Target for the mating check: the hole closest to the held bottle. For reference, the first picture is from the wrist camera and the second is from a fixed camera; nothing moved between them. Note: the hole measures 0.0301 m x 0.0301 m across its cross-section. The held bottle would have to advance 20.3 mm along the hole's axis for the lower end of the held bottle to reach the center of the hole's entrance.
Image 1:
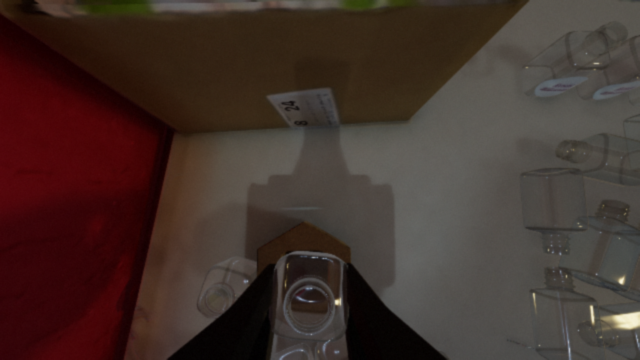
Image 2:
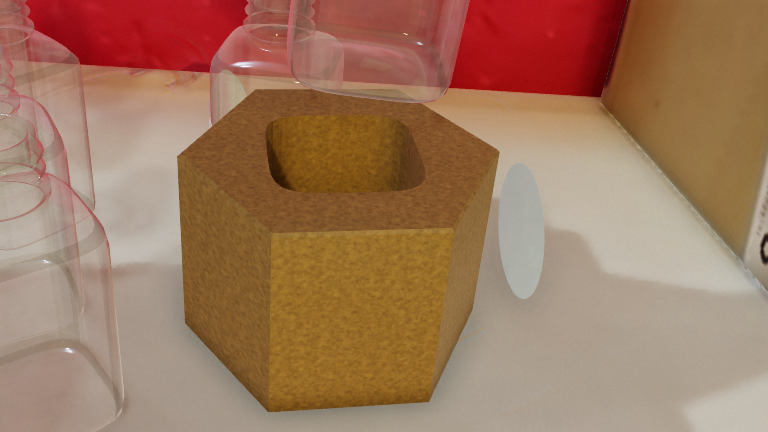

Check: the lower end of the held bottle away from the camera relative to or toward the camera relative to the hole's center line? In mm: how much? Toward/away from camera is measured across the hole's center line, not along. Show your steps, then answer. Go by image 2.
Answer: Image 2: leading end at [364, 68], hole at [343, 151]
Image 1: leading end at [311, 281], hole at [303, 276]
Let g be the gap along the axis, d the offset away from image 2's camera, and s the offset to the right in image 2
s ≈ 2.9 mm
In image 2 it looks 15.3 mm out along the axis: 0.87 g + 0.5 d = 15.3
In image 1 it looks 4.4 mm across the axis (right is positive): -1.0 d - 0.09 s = 4.4
Solving: g = 20.3 mm, d = -4.7 mm
Final answer: 4.7 mm toward
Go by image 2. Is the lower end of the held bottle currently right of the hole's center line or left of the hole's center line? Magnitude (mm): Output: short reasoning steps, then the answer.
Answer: Leading end at [364, 68], hole at [343, 151]
Gap along the axis ≈ 20.3 mm
Pushed straight in, it lands at [357, 164]
Its miss has a component of 14.9 px right
Scale that way ≈ 5.13 px/mm
Offset = 14.9 / 5.13 = 2.9 mm
Final answer: 2.9 mm right
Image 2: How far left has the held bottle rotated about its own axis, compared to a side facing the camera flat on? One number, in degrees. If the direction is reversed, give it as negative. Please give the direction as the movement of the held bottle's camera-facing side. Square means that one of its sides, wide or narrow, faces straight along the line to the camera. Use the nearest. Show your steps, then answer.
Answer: Across its leading end, its midline runs from [288, 58] to [439, 77]
Square to the camera, that would run from [289, 54] to [439, 81]
So it's rolled about 7° right
Final answer: -7
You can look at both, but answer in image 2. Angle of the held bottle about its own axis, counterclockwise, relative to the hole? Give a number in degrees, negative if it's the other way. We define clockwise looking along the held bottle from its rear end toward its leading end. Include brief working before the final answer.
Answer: Across its leading end, its midline runs from [288, 58] to [439, 77]
Matched to the hole, that would run from [288, 61] to [438, 74]
So it's rolled about 6° clockwise
Final answer: -6
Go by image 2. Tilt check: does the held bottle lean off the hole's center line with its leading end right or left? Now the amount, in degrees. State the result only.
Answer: 5 deg left
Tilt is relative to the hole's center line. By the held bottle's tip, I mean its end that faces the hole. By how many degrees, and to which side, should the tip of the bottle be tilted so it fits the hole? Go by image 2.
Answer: 5° to the right
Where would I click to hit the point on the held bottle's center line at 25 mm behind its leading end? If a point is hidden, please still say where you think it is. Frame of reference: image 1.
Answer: [310, 289]
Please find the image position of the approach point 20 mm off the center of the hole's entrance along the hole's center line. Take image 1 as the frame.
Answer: [301, 285]
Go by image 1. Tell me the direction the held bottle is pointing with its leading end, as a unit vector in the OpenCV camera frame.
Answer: [-0.02, 0.23, 0.97]
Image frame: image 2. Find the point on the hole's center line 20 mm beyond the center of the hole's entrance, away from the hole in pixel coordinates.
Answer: [349, 57]
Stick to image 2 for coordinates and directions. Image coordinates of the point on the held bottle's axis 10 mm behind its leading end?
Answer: [373, 16]
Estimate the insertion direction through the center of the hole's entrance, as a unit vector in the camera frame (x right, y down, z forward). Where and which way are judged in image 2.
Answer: [-0.08, 0.83, 0.55]
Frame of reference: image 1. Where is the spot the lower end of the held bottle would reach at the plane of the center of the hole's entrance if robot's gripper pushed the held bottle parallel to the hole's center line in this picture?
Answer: [312, 273]
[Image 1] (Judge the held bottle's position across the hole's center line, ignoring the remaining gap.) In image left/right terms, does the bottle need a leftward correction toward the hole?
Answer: Yes
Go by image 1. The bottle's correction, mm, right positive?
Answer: -5.0 mm
